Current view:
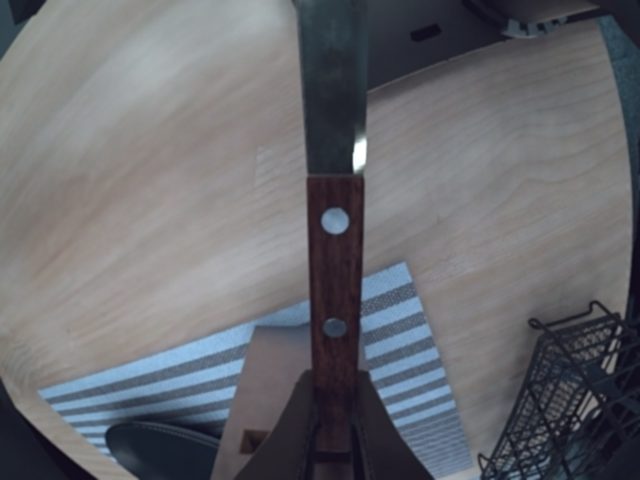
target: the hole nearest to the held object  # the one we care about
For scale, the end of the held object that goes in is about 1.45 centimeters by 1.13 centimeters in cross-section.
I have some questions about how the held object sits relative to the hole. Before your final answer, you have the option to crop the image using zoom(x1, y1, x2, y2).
zoom(240, 330, 390, 480)
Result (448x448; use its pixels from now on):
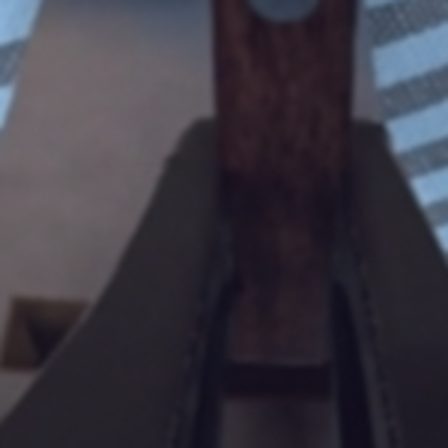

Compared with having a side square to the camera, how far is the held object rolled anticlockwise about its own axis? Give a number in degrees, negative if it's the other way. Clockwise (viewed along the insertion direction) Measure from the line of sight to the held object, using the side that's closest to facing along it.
-2

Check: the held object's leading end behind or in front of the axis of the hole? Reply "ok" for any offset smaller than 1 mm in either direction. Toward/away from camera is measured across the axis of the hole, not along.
in front

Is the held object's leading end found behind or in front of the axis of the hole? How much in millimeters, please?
in front, 2.7 mm

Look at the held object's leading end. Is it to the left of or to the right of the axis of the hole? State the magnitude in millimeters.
left, 0.2 mm

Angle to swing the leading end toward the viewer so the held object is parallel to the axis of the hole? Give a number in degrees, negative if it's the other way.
0

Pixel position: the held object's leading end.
[280, 334]

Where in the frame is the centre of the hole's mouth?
[282, 343]

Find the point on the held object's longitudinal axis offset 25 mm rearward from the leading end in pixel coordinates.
[282, 224]

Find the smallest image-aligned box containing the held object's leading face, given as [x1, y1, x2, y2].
[223, 301, 335, 368]

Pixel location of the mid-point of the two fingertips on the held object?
[283, 153]

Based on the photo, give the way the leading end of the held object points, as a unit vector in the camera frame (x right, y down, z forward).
[0.02, 0.92, 0.40]

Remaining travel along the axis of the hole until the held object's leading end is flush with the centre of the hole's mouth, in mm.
7.4 mm

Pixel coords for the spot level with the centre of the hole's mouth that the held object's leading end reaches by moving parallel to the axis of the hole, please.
[280, 360]

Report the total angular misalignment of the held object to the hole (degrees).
1°
